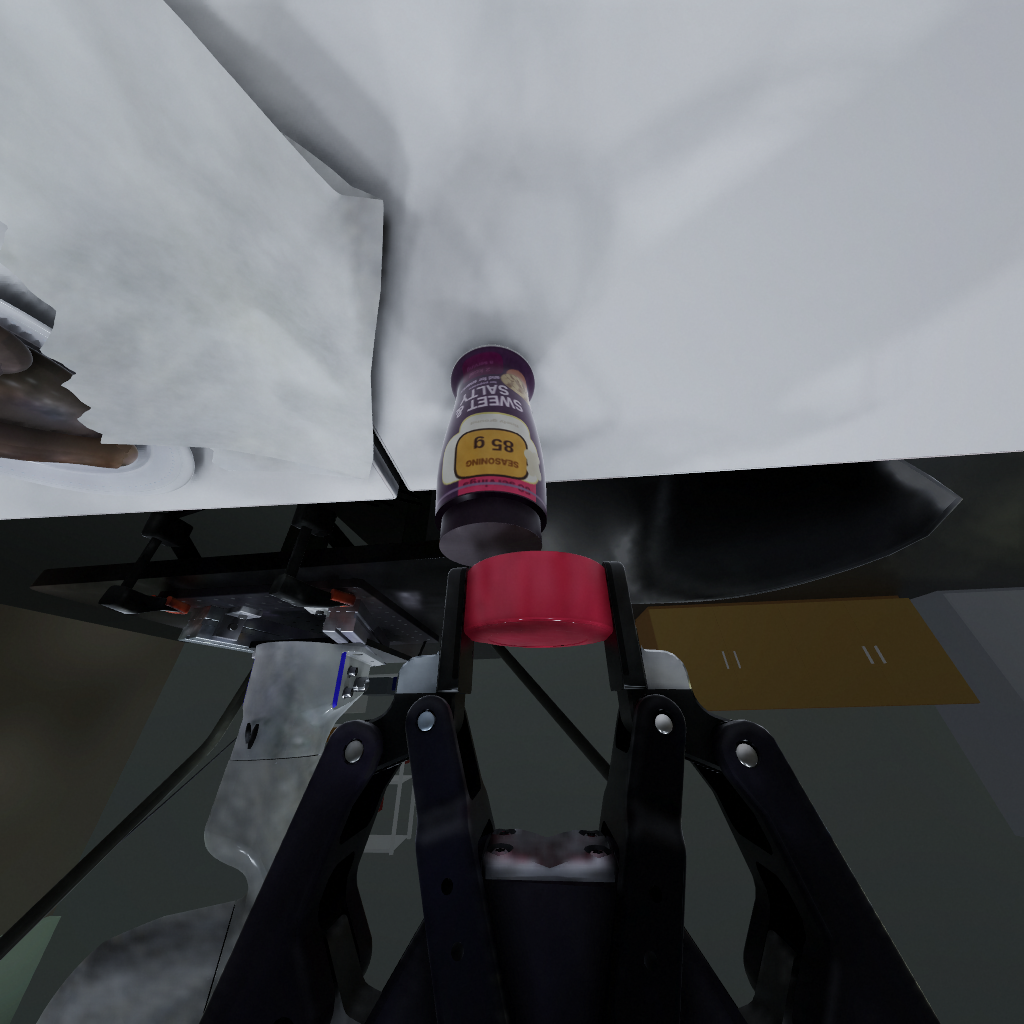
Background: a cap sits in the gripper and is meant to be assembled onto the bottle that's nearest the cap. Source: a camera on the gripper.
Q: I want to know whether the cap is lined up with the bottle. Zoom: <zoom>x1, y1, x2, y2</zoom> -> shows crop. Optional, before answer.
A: <zoom>440, 470, 750, 780</zoom>
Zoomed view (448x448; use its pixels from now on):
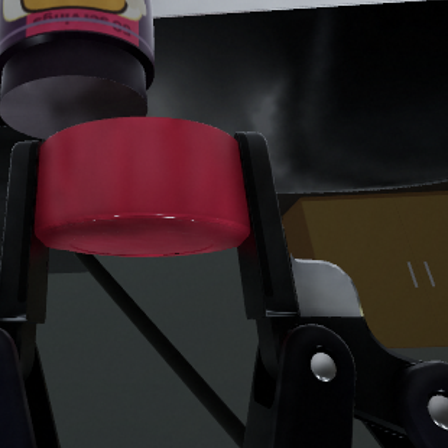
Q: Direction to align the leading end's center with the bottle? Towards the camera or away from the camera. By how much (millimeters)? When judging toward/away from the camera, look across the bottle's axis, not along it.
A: 8.6 mm away
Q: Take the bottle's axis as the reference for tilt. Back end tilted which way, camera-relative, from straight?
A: Away from the camera.
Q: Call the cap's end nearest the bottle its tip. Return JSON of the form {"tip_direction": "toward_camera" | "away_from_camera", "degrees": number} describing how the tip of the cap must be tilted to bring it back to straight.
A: {"tip_direction": "away_from_camera", "degrees": 2}
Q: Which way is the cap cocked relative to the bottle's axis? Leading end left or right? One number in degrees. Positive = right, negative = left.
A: 2
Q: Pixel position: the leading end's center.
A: [138, 156]
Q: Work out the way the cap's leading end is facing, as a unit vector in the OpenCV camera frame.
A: [0.01, -0.86, 0.51]
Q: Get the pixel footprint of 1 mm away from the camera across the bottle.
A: 1.6
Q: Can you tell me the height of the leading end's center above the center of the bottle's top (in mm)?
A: 16.5
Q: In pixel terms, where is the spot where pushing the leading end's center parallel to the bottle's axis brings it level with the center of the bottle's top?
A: [134, 97]
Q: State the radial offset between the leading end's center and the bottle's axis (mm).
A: 19.0
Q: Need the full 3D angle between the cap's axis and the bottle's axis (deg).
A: 3
